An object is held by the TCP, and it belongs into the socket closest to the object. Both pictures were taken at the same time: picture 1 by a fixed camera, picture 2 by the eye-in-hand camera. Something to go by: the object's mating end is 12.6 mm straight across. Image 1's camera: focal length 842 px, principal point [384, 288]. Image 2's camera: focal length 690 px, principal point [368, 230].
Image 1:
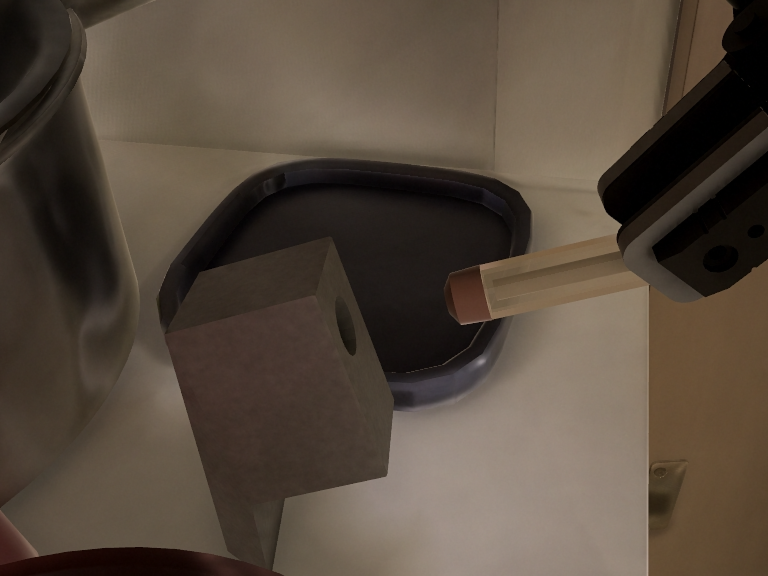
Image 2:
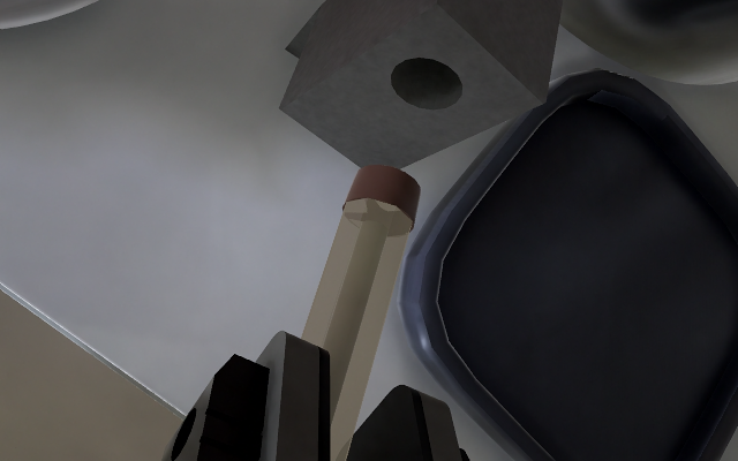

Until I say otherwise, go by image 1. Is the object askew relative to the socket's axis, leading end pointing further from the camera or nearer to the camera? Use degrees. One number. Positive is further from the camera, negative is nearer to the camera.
-1
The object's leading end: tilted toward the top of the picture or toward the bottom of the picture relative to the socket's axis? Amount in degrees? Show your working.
Leading end at [447, 300]
30 mm back along its center line: [579, 271]
If it were straight, that would be at [579, 267]
The difference has a component of 3.6 px toward the bottom of the picture
At about 4.57 px/mm, that's 3.6 / 4.57 = 0.8 mm
Its rear end leans asin(0.8 / 30) = 2° that way, so its leading end points toward the top of the picture
Final answer: 2 deg up
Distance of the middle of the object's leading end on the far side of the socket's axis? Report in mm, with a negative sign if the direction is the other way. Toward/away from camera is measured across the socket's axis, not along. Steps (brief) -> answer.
Image 1: leading end at [447, 300], socket at [346, 325]
Image 2: leading end at [390, 175], socket at [426, 84]
Let g be the gap along the axis, d the offset away from image 1's camera, and s the offset downward in image 1
s ≈ 0.2 mm
In image 1 it looks 23.4 mm out along the axis: 0.97 g + 0.25 d = 23.4
In image 2 it looks -1.7 mm across the axis (right is positive): 0.47 d - 0.88 s = -1.7
Solving: g = 25.0 mm, d = -3.2 mm
Final answer: -3.2
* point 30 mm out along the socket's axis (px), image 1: [469, 294]
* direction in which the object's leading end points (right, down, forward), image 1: [-0.96, 0.22, 0.17]
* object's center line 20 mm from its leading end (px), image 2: [360, 274]
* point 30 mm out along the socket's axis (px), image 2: [391, 208]
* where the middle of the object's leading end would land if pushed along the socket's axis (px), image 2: [420, 73]
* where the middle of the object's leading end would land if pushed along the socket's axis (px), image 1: [342, 327]
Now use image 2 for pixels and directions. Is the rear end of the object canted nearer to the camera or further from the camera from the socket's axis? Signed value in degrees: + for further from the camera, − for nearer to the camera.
2
